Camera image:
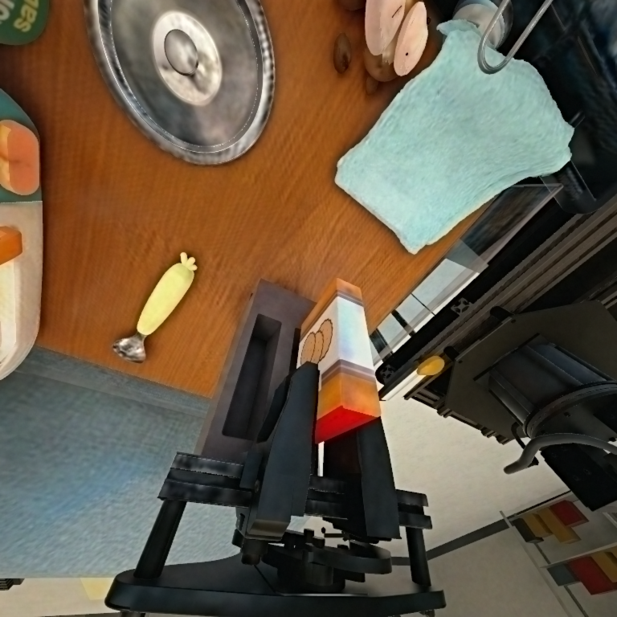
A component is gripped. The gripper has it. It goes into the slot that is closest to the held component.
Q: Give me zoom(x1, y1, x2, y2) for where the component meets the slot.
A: zoom(180, 240, 440, 500)
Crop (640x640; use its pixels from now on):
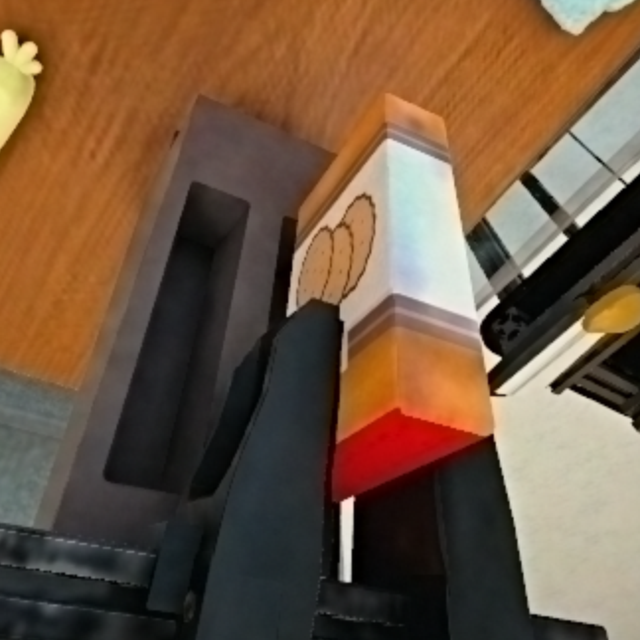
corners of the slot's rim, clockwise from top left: (283, 214), (335, 234), (320, 520), (242, 506)

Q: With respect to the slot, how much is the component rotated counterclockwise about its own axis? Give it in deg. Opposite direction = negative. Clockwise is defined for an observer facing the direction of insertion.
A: -1.5

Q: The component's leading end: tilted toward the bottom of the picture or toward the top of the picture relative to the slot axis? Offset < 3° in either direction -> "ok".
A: down

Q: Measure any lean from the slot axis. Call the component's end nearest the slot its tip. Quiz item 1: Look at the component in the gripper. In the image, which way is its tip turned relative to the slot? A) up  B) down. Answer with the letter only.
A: B
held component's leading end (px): (316, 329)
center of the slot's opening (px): (298, 342)
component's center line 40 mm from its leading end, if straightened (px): (415, 255)
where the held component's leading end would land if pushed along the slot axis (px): (303, 338)

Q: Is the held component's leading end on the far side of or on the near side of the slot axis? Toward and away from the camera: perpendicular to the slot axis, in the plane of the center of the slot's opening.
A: far side

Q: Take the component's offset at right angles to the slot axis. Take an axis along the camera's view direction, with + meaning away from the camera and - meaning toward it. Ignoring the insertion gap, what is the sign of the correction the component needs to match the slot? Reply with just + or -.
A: -

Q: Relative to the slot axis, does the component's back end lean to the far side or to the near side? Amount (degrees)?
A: near side, 0.2°

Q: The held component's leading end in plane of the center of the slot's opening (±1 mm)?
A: no
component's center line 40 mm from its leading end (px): (405, 242)
